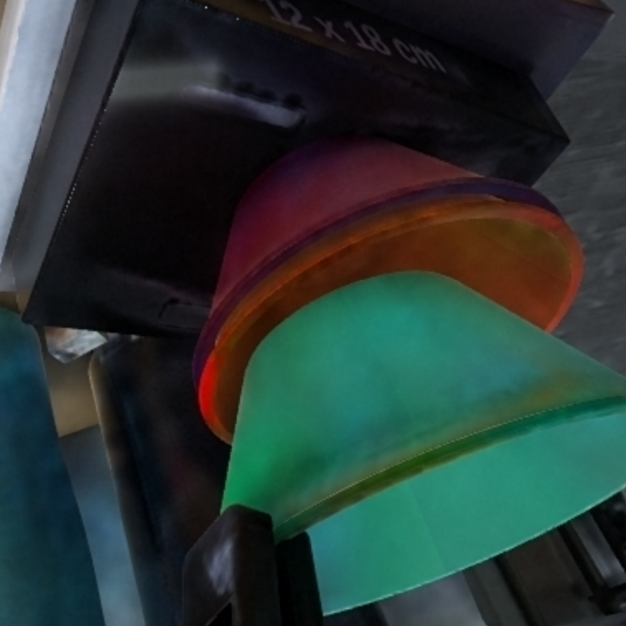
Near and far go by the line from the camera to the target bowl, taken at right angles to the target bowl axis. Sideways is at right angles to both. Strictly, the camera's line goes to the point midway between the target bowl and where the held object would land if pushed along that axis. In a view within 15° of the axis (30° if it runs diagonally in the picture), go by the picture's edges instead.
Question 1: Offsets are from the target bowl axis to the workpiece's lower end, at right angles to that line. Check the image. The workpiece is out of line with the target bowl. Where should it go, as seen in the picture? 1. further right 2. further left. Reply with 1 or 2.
1
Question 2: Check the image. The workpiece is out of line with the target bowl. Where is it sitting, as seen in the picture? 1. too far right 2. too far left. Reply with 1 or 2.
2
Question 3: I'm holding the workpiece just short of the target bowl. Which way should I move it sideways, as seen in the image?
Right.
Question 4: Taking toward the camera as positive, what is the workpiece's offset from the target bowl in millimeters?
24 mm
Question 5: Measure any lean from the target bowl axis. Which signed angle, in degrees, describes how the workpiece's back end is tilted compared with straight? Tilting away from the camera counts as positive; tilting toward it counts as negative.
+3.7°
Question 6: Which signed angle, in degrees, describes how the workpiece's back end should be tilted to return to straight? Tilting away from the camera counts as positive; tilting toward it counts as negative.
-3.7°
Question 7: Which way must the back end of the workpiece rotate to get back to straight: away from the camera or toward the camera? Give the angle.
Toward the camera, 3.7°
